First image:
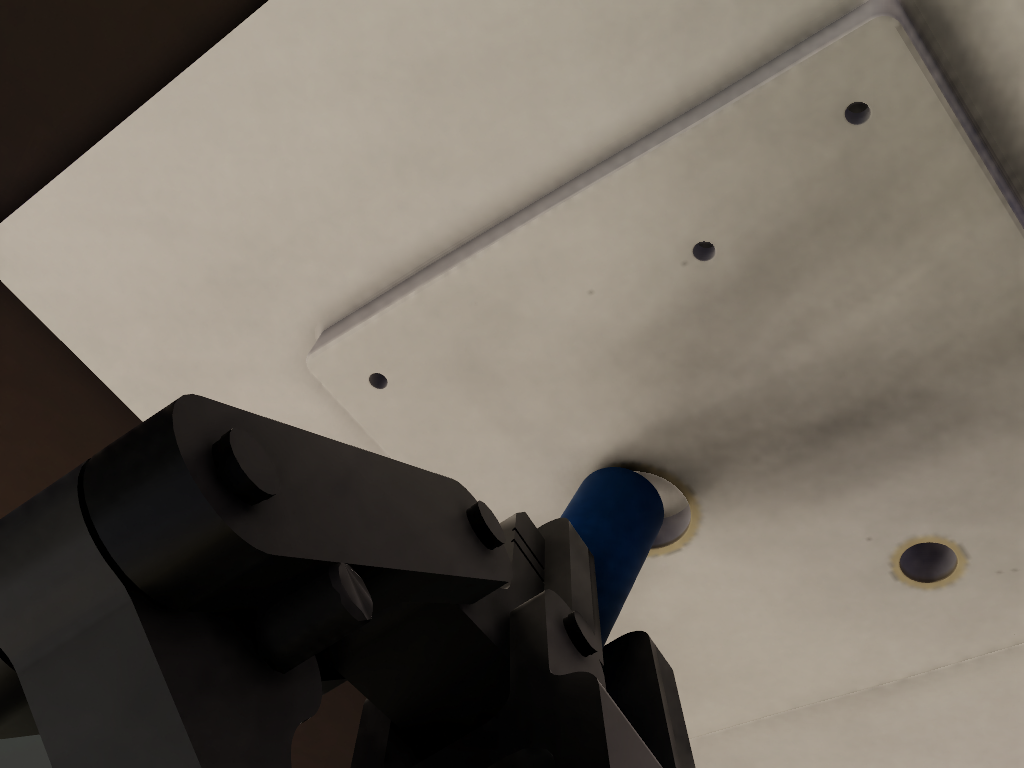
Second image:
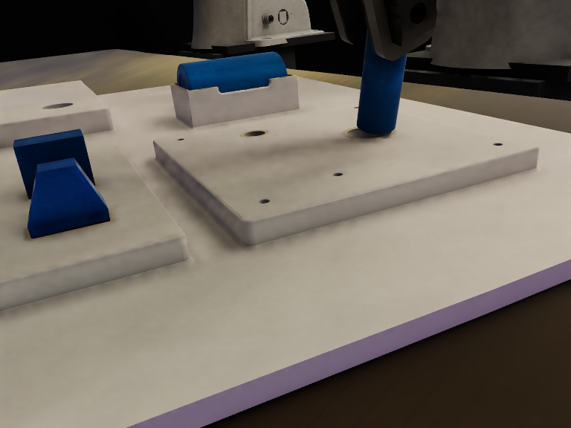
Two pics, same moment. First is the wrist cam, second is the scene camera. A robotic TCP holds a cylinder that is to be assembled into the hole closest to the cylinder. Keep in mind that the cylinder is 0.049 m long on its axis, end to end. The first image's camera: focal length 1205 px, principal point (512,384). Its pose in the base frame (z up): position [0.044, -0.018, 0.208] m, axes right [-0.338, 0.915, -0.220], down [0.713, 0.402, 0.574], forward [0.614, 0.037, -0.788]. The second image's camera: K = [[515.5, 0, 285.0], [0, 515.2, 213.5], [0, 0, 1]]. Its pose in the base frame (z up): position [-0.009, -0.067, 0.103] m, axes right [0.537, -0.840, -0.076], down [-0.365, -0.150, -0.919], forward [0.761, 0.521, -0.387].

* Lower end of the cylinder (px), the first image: (620,505)
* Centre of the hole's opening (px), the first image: (639,511)
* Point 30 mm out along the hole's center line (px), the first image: (612,638)
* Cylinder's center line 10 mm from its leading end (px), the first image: (604,536)
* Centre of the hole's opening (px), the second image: (368,132)
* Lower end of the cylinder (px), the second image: (375,127)
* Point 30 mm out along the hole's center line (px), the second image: (367,56)
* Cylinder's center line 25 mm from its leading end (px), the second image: (383,65)
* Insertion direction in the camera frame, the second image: [0.08, 0.92, 0.39]
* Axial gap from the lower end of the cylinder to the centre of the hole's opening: 2.8 mm
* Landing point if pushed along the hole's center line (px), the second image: (375,133)
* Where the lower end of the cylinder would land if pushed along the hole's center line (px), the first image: (623,495)
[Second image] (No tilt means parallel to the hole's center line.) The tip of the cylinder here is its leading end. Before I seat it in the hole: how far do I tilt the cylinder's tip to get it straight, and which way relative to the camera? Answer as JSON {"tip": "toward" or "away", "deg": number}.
{"tip": "toward", "deg": 9}
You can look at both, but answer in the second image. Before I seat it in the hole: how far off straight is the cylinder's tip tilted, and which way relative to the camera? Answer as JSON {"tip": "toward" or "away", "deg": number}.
{"tip": "away", "deg": 9}
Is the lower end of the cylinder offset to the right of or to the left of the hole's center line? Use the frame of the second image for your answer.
Right
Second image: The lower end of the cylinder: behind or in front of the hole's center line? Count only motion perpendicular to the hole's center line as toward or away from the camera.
In front
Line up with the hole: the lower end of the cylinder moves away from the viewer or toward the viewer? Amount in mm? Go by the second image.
Away, 3.4 mm
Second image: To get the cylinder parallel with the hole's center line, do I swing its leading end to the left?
No
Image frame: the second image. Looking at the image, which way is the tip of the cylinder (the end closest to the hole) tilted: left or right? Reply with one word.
left
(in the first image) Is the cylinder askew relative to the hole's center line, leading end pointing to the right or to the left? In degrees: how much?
Right, 9 degrees
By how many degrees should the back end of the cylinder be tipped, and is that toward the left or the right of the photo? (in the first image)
9°, toward the right.
